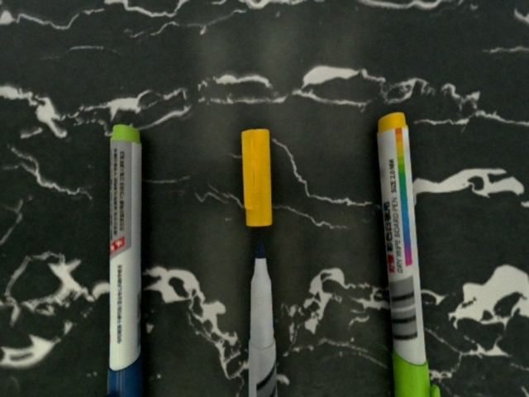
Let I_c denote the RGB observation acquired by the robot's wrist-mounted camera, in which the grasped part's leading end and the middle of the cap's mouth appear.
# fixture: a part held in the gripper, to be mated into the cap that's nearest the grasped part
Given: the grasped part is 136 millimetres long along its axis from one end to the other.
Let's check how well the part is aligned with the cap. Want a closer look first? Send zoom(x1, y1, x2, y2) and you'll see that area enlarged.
zoom(200, 200, 330, 330)
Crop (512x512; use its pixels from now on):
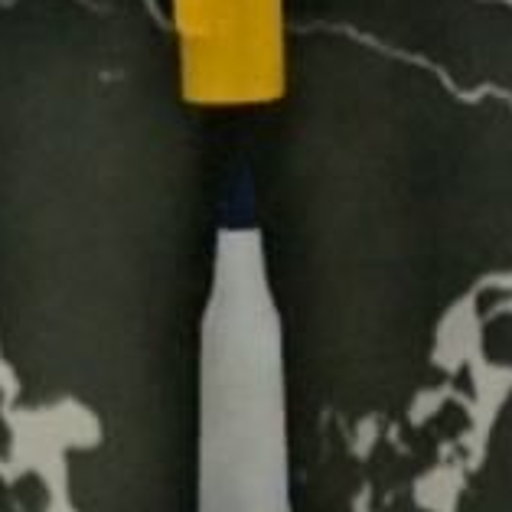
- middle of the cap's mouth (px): [233, 96]
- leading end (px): [237, 156]
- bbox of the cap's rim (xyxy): [191, 91, 276, 102]
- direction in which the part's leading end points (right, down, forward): [-0.02, -0.97, 0.23]
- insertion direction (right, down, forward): [-0.04, -1.00, 0.04]
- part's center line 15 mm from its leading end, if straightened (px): [243, 296]
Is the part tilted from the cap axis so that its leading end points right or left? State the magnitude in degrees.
1° right
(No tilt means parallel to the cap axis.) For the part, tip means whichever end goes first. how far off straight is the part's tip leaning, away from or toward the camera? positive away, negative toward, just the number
+11°
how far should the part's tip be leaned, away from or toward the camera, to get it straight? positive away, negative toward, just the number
-11°
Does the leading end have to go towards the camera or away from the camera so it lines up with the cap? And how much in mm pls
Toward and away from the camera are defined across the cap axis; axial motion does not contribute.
Hard to tell from this view: probably between 5 mm towards and 8 mm away. I'd look again from closer, or from another side.
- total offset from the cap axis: 0 mm
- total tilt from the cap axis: 11°
